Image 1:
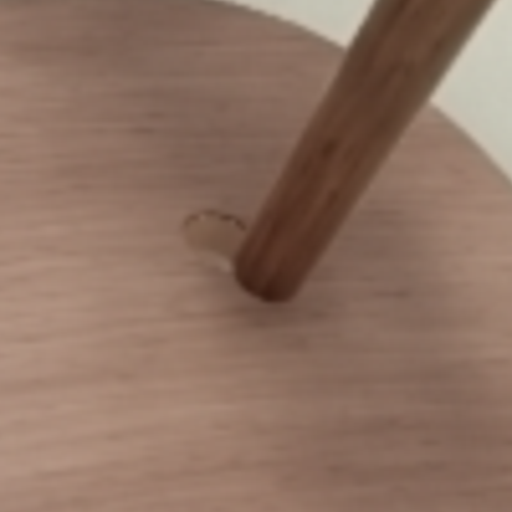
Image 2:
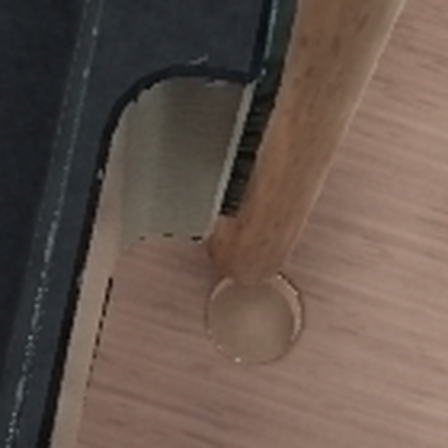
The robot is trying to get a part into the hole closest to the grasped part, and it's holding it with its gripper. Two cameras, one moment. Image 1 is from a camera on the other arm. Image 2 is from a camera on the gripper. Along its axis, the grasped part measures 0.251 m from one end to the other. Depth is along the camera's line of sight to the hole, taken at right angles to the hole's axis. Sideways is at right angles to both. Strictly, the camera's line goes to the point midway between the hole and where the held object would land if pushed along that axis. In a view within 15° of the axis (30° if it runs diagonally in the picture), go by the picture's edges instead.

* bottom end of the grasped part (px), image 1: [265, 274]
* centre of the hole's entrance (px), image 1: [222, 240]
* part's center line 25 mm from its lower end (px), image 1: [320, 184]
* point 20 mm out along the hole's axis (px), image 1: [256, 159]
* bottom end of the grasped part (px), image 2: [248, 241]
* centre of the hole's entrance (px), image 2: [254, 314]
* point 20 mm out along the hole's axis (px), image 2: [265, 291]
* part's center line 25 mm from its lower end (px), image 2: [267, 187]
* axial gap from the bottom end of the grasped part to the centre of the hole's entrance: 1.5 mm
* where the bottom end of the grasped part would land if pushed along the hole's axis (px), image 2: [247, 243]
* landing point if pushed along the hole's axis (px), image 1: [262, 280]
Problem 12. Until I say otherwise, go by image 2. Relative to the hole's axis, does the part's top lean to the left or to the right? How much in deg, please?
1 degree right
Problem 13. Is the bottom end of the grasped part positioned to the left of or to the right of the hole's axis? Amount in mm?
1.2 mm left
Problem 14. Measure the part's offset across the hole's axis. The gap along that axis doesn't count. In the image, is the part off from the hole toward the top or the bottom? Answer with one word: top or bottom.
top
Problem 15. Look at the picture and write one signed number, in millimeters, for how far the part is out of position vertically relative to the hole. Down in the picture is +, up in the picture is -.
-9.6 mm
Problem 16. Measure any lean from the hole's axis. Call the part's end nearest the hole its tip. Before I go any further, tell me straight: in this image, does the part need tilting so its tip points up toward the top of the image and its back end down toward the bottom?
Yes
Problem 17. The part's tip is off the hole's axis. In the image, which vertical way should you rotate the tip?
Up
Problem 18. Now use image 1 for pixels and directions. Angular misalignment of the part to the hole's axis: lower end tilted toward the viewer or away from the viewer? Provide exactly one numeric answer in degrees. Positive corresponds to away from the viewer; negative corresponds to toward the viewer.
4
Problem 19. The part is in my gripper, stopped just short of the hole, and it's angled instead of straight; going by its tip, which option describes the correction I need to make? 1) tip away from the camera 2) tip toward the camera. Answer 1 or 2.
2
